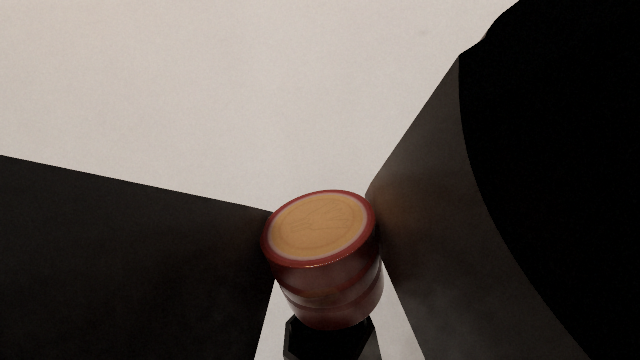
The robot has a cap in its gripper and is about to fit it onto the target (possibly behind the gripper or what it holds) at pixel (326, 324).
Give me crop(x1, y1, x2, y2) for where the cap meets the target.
crop(190, 110, 440, 360)
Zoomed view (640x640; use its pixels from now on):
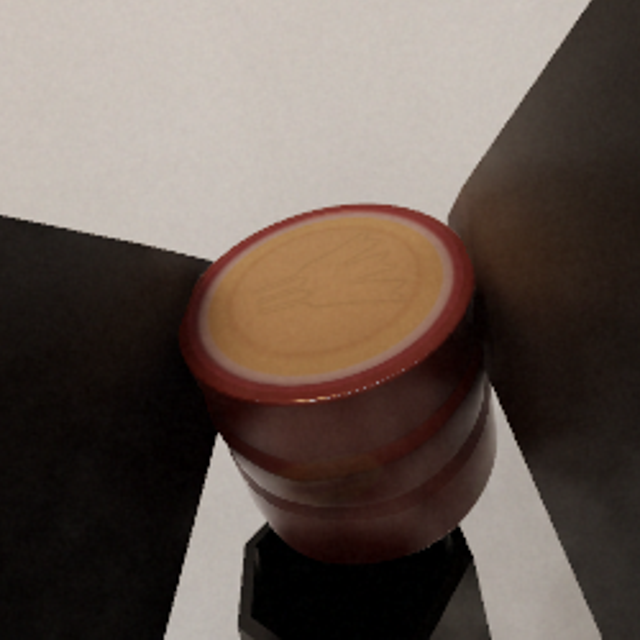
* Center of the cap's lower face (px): [367, 432]
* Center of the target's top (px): [350, 549]
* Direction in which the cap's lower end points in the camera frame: [0.23, 0.87, 0.43]
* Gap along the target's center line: 8.0 mm
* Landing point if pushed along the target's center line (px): [381, 488]
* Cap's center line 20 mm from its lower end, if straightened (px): [332, 283]
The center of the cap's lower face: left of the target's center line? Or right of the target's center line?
Right
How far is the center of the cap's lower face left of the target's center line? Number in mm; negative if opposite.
-5.3
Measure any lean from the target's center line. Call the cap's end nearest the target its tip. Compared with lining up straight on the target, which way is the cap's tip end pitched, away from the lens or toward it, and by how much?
Away from the lens, 18°
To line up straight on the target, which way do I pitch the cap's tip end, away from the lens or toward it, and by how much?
Toward the lens, 18°
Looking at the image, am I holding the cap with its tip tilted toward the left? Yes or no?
No
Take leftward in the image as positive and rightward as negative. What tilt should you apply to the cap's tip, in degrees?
3°
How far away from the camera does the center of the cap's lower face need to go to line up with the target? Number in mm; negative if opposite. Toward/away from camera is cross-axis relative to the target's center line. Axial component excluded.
-7.8
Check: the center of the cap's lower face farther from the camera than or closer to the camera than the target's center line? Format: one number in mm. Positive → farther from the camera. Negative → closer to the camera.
7.8
